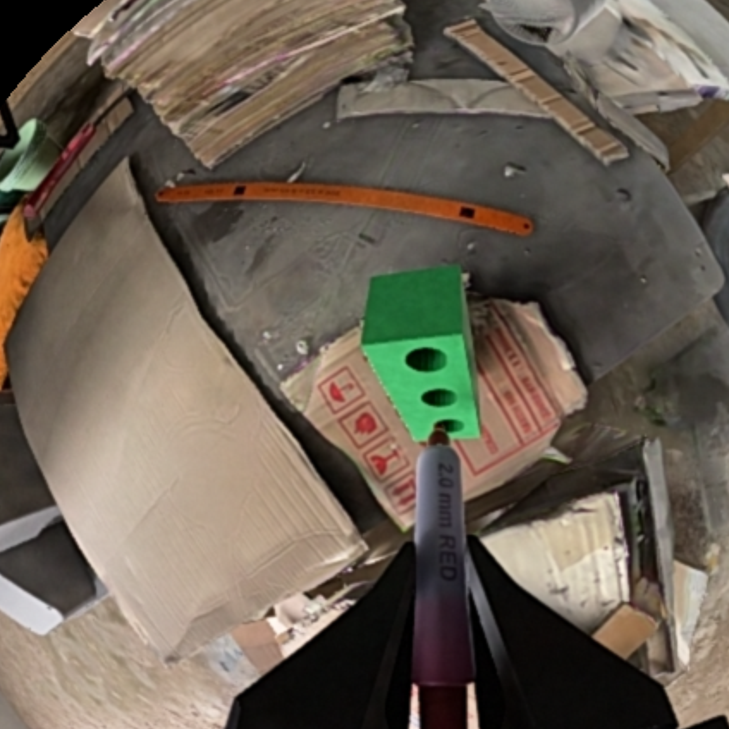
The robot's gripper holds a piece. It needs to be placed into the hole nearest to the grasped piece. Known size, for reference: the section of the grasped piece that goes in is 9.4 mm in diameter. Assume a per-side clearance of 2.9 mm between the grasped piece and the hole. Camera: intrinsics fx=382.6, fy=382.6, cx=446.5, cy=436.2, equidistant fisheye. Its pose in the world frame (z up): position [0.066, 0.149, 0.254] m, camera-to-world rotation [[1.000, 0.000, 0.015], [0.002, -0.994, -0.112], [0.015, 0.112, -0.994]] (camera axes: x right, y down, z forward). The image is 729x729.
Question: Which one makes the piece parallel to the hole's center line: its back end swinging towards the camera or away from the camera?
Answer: Away
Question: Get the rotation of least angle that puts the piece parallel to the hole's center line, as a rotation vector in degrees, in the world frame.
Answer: [17, 0, -1]
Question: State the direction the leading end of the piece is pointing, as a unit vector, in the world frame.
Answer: [-0.01, 0.68, -0.73]
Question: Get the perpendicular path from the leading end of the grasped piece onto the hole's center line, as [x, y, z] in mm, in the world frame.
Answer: [0.4, 1.0, 1.7]
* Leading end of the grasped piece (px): [438, 422]
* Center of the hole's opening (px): [439, 398]
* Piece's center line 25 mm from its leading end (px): [439, 473]
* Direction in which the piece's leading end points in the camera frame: [-0.02, -0.76, 0.65]
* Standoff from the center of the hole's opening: 10.0 mm
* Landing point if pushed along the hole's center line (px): [438, 400]
